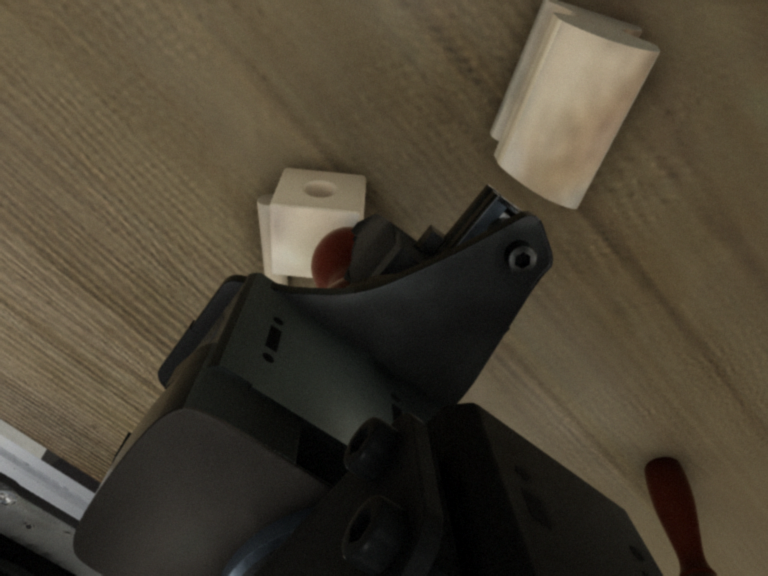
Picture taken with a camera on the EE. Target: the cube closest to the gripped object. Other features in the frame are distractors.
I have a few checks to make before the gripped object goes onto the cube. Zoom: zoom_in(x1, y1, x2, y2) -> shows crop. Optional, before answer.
zoom_in(220, 100, 510, 390)
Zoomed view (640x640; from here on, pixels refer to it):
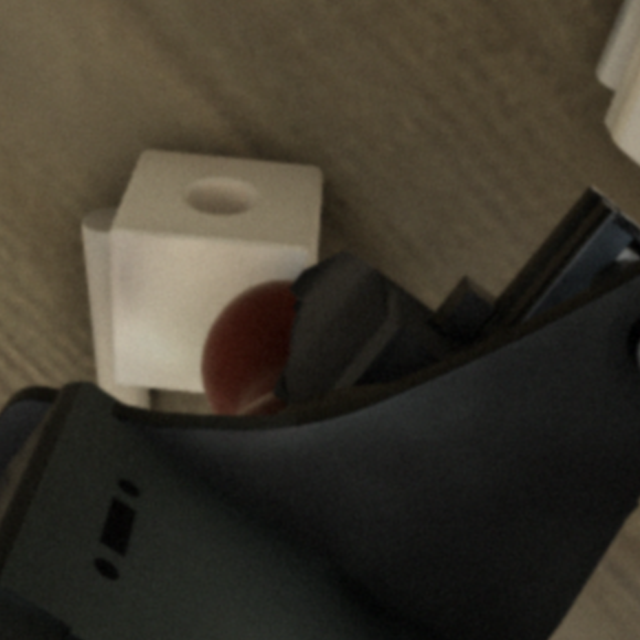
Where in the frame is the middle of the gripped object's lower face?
(282, 350)
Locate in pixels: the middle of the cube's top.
(205, 322)
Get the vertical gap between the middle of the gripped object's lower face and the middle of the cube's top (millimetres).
10 mm
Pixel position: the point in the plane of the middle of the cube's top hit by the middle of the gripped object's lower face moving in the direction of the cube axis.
(290, 313)
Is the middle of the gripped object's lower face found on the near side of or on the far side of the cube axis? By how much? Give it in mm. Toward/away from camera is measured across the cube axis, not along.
Near side, 6 mm
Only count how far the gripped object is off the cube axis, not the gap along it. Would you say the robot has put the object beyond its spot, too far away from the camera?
No
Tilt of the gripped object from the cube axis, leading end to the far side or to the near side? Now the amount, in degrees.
Far side, 15°
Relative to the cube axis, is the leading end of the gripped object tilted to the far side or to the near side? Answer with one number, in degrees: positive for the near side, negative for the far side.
-15
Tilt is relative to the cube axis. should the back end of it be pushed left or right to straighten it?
left
